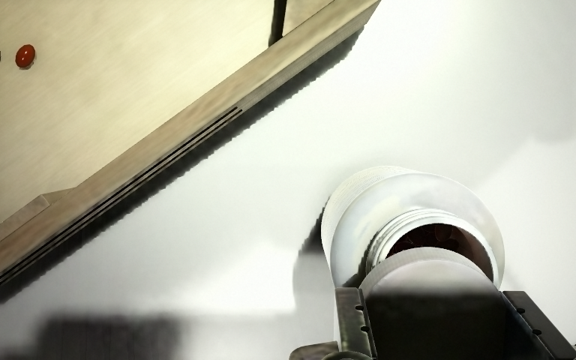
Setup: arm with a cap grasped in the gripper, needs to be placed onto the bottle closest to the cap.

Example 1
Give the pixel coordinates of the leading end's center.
(424,317)

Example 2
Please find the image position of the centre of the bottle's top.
(437,278)

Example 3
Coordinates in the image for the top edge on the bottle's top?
(438,216)

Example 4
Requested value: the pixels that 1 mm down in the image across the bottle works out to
3.5

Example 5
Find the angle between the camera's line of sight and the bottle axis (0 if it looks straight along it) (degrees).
19 deg

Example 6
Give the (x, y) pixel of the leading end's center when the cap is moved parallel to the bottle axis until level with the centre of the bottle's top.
(421,313)

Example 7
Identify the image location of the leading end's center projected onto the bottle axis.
(440,281)

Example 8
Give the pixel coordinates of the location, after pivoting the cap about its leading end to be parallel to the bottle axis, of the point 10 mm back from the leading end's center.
(433,329)

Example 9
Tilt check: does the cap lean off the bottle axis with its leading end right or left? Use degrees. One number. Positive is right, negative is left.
1

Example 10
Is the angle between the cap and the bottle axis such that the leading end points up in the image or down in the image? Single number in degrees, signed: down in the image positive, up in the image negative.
-5

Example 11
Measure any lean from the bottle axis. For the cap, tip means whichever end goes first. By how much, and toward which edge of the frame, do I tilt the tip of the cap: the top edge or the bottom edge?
5° toward the bottom edge

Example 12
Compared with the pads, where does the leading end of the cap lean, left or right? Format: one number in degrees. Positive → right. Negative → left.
0

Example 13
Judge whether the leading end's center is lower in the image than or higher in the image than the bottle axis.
Lower

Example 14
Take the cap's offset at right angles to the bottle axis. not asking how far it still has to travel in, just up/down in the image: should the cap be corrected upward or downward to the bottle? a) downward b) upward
b

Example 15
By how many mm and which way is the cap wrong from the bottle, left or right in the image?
4.2 mm left

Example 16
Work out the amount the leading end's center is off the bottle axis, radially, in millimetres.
10.8 mm
